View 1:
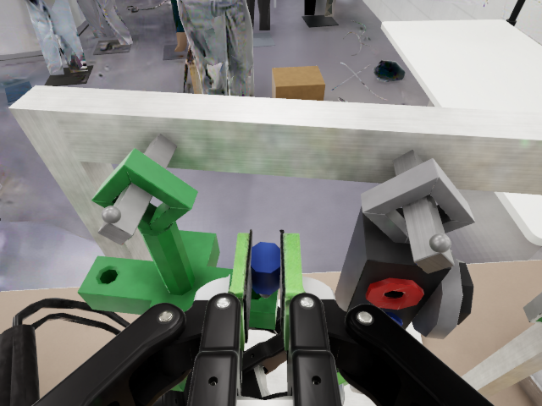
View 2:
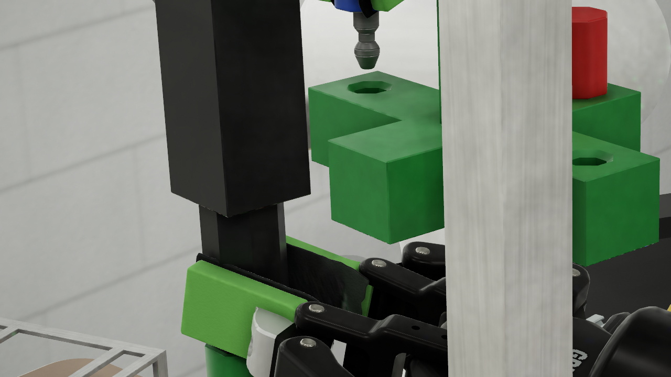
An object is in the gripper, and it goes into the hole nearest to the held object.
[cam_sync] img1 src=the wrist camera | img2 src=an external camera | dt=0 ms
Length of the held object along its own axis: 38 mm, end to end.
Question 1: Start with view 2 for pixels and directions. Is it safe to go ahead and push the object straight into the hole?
Not yet. Swing the object's back end 2° closer to the camera, pivoting on its bottom. Move the object 7 mm closer to the camera. Then guide it straight in.
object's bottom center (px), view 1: [265, 295]
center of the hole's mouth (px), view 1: [255, 290]
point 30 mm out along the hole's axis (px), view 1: [253, 259]
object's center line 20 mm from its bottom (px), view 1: [265, 276]
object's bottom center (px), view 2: [367, 68]
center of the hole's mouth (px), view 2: [369, 87]
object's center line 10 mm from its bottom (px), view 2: [366, 32]
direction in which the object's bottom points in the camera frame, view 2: [0.03, 0.96, 0.29]
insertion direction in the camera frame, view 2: [0.04, 0.94, 0.33]
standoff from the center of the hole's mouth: 3 mm
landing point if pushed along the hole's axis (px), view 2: [368, 80]
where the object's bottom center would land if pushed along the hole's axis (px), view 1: [265, 298]
